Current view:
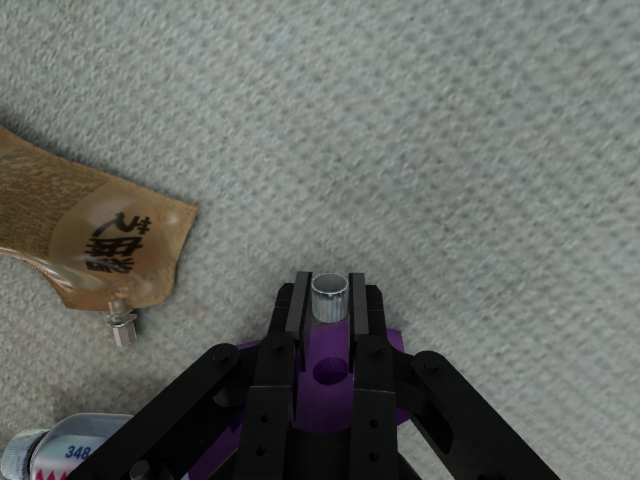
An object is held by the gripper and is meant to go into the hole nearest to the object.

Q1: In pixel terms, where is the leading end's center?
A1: [329, 312]
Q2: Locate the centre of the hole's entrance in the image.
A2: [330, 370]
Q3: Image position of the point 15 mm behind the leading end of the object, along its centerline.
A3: [329, 284]
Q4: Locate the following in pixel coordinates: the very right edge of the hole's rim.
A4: [348, 366]
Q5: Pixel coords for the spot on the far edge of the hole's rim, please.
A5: [327, 357]
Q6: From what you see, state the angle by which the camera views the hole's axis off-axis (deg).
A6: 45°
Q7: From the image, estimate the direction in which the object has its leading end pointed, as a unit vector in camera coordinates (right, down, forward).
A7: [0.02, 0.88, 0.47]
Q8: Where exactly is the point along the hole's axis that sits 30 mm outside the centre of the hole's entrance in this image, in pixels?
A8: [318, 318]
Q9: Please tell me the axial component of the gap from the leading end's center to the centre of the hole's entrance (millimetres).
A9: 27.2 mm
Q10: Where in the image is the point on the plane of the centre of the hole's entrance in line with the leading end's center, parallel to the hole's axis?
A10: [340, 358]
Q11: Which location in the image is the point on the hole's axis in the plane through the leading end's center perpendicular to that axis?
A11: [319, 323]
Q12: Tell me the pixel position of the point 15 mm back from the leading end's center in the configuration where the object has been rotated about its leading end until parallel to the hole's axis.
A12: [323, 284]
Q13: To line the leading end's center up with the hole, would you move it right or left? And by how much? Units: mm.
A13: Left, 5.5 mm
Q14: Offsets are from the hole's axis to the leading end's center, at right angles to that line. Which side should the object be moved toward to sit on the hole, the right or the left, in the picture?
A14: left
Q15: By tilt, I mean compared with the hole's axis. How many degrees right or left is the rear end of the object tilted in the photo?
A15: 10° right.
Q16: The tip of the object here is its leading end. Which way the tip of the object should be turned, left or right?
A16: It should be turned to the right.
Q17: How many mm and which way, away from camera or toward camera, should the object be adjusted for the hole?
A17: 5.7 mm toward the camera.
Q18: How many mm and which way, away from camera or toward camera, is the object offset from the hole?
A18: 5.7 mm away from the camera.
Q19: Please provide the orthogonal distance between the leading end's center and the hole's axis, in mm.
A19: 7.9 mm
